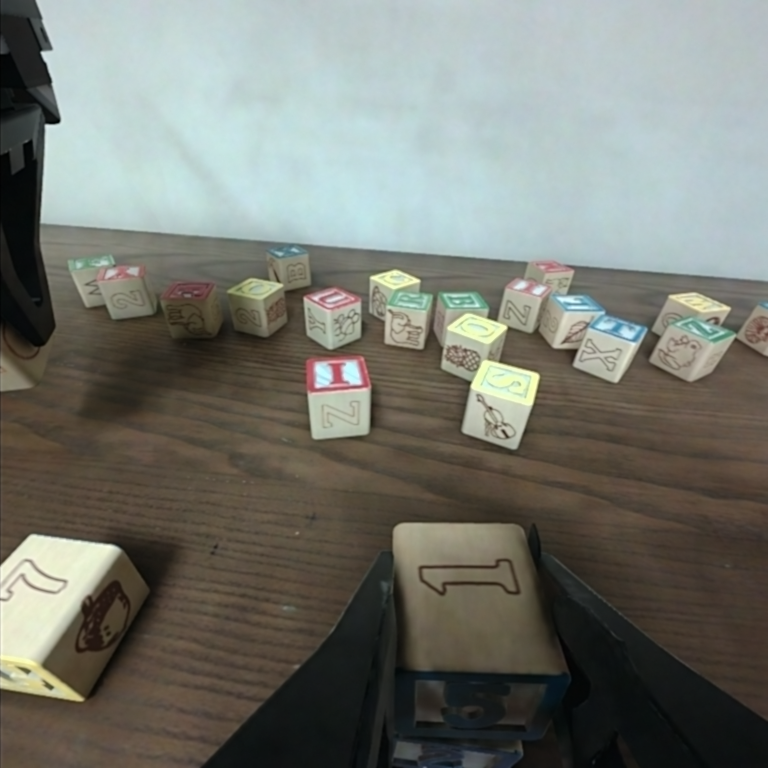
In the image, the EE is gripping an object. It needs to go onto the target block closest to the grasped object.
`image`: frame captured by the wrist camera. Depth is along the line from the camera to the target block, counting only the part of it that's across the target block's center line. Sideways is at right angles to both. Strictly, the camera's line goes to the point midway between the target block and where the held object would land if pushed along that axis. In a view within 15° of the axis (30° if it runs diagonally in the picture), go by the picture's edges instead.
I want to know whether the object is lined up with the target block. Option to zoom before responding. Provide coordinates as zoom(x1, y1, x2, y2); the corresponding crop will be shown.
zoom(330, 508, 590, 768)
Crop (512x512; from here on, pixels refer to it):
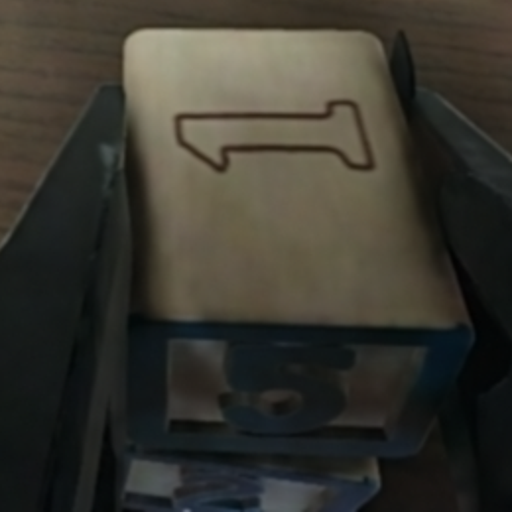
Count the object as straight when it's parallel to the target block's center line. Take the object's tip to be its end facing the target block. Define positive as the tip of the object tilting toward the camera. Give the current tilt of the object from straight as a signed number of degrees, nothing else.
2
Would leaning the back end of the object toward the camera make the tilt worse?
No
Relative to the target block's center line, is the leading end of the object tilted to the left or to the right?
Right
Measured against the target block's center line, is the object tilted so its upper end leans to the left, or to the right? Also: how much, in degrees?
Left, 6°
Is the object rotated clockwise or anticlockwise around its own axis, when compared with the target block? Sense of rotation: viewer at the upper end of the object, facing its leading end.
Anticlockwise
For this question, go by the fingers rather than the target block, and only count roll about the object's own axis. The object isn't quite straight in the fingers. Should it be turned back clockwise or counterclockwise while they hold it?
It should be turned back clockwise, 2 degrees.
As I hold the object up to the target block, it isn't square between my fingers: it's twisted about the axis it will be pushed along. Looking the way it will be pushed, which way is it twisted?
Counterclockwise
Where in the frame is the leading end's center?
[252, 292]
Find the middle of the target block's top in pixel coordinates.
[242, 304]
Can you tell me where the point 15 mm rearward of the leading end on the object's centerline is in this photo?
[261, 228]
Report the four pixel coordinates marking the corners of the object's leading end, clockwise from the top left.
[131, 168], [346, 172], [414, 461], [128, 450]
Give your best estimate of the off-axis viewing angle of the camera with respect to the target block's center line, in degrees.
20°
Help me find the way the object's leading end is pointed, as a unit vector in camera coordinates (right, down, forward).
[0.04, 0.85, 0.52]
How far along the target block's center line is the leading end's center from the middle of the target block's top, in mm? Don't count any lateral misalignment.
4 mm
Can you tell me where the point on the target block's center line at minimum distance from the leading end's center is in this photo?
[246, 292]
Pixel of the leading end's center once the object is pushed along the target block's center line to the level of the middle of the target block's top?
[247, 304]
